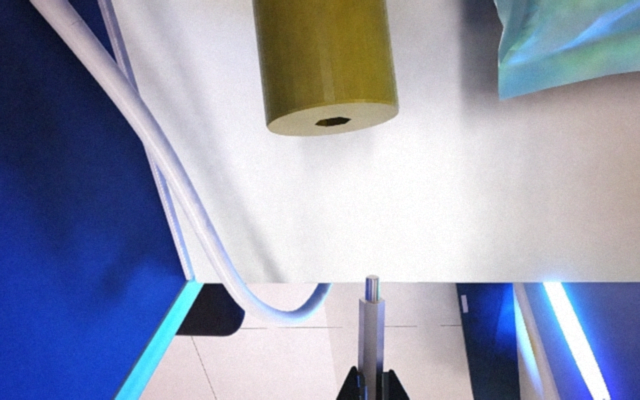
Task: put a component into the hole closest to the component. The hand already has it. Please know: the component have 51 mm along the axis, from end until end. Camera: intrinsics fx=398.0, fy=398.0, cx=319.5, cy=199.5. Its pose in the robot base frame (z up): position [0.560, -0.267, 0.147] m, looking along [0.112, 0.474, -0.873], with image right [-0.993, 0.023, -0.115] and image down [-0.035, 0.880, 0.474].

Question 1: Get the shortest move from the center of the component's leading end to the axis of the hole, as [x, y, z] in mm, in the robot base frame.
[4.5, 1.0, -0.3]
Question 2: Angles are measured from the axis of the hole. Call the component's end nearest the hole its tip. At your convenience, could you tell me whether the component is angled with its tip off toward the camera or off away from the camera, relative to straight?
Toward
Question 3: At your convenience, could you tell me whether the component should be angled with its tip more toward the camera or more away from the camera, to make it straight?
Away
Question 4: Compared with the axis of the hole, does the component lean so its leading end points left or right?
Right
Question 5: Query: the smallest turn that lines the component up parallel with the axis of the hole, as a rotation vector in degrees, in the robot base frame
[7, -3, 7]
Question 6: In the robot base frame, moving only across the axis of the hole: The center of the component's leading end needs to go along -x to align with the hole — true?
No
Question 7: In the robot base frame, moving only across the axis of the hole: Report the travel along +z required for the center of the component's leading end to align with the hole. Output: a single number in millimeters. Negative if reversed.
0
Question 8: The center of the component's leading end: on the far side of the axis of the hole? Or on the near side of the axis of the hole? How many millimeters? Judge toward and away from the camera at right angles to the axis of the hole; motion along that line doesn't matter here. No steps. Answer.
1 mm to the near side
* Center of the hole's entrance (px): (332, 122)
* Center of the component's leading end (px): (372, 276)
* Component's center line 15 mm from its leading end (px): (371, 343)
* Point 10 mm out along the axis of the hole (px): (338, 167)
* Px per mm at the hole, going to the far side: 1.0
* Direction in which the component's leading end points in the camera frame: [0.01, -0.99, -0.11]
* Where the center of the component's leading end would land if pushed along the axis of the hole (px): (353, 118)
